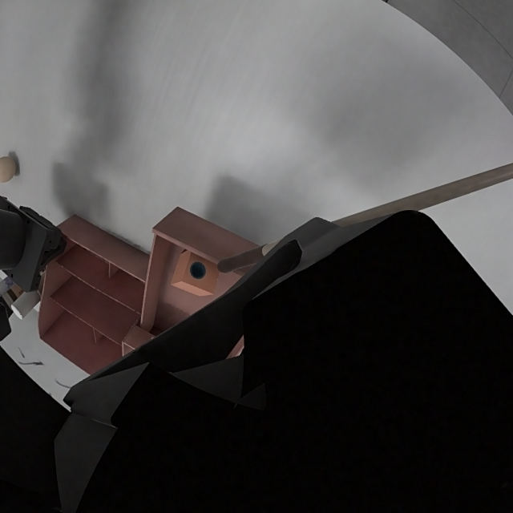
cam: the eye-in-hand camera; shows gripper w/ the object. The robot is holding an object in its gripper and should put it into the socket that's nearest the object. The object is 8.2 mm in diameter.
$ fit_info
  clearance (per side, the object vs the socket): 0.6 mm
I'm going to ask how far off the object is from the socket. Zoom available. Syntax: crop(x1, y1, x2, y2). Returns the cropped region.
crop(150, 220, 260, 330)
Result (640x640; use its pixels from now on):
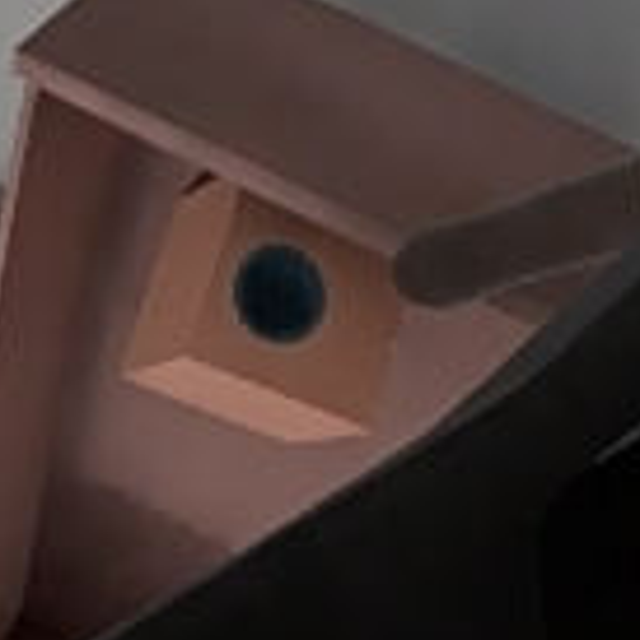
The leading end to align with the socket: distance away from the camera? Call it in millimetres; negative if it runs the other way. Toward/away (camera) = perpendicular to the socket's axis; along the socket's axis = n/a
-3
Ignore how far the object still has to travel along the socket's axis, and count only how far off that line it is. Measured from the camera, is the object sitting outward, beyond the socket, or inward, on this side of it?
Outward
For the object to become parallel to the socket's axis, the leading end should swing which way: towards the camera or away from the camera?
towards
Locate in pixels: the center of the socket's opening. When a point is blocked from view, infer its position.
(279, 294)
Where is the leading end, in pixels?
(423, 273)
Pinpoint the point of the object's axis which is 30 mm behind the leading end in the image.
(580, 221)
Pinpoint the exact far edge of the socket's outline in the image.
(316, 282)
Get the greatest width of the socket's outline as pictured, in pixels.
85 px
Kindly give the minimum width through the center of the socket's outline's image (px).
75 px
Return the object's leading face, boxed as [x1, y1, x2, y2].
[389, 237, 457, 310]
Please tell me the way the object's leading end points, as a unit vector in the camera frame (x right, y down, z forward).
[-0.53, 0.17, 0.83]
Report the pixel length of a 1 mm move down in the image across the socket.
9.0
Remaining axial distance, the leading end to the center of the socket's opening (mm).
27 mm
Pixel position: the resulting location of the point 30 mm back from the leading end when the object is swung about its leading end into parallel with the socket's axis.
(606, 217)
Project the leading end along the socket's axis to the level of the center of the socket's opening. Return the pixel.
(308, 309)
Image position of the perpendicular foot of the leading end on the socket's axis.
(391, 256)
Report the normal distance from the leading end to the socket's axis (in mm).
4 mm
